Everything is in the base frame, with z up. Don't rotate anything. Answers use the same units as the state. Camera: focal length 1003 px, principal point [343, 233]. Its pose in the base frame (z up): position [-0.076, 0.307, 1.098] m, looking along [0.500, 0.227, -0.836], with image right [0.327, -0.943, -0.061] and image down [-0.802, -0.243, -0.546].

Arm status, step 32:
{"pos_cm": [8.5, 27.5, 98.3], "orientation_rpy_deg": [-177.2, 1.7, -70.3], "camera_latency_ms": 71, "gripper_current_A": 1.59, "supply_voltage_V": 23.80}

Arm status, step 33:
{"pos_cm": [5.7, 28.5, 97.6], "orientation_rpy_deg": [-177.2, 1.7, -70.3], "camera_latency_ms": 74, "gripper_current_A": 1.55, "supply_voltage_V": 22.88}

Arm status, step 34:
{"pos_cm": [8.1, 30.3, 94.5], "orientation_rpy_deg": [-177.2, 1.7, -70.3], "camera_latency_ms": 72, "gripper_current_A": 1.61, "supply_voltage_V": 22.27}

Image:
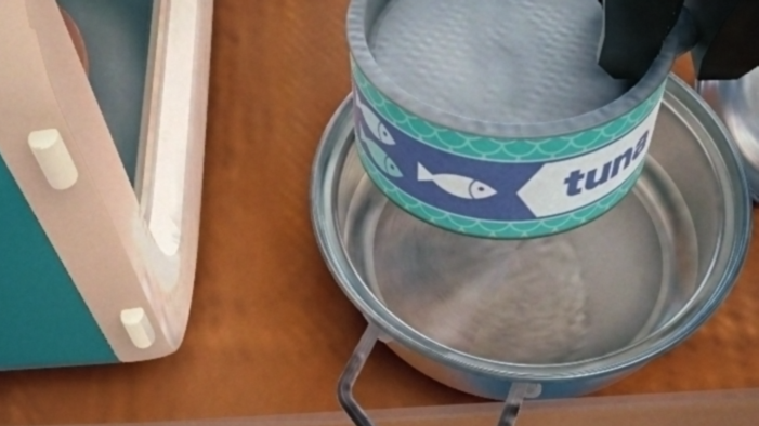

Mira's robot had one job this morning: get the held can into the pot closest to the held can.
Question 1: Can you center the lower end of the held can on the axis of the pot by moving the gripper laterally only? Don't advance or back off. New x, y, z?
[7.9, 29.5, 94.5]
